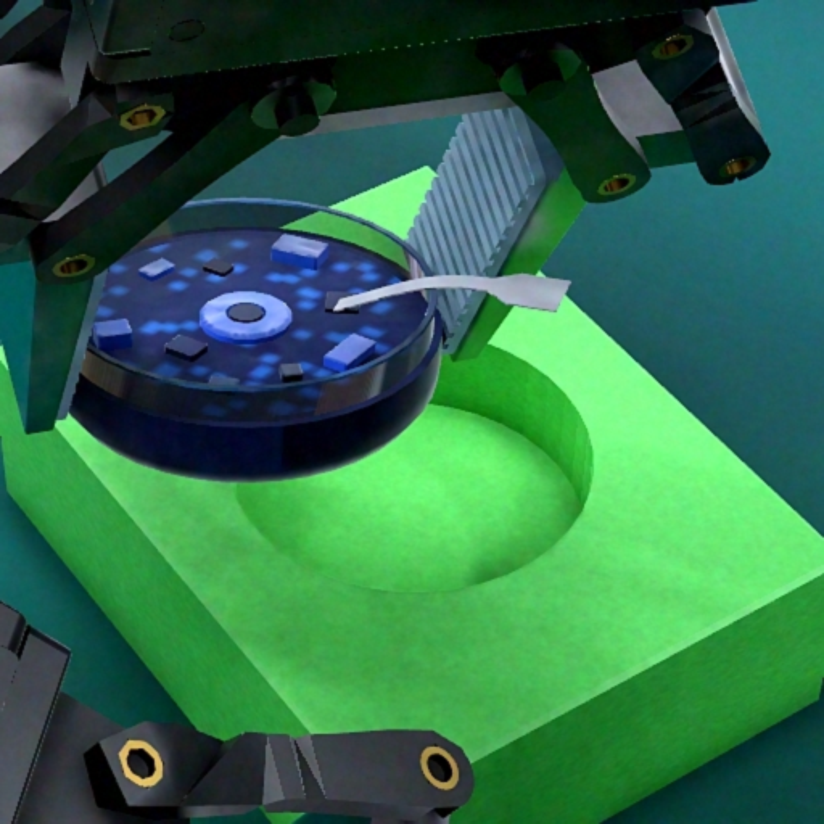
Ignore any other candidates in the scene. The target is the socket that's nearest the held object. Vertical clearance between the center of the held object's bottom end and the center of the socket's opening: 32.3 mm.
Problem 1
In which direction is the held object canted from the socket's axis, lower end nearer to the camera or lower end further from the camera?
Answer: nearer
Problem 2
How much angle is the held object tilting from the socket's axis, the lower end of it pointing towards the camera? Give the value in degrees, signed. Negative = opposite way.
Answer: +12.3
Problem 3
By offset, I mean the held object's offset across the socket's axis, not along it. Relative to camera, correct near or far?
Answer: Far
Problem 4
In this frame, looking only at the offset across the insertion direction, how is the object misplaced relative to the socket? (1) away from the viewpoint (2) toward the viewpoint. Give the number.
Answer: 2
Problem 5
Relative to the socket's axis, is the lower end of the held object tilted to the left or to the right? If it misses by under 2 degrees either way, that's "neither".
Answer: neither
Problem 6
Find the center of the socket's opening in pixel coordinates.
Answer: [410, 454]
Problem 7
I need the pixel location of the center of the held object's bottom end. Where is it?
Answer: [245, 391]
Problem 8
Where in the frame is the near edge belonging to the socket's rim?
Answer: [413, 592]
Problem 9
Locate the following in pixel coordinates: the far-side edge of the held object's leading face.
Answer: [250, 303]
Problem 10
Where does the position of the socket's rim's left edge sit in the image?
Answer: [226, 453]
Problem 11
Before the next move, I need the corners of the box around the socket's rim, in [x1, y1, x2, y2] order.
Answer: [228, 330, 593, 591]
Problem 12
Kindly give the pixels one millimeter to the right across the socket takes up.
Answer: 5.5
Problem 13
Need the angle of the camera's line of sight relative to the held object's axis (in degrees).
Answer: 58.0
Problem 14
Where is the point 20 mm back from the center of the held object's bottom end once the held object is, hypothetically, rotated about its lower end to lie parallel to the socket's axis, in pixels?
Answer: [243, 304]
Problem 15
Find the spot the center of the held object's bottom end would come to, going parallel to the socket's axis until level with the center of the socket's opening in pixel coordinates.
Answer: [248, 521]
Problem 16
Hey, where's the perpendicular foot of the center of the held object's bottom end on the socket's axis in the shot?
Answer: [415, 325]
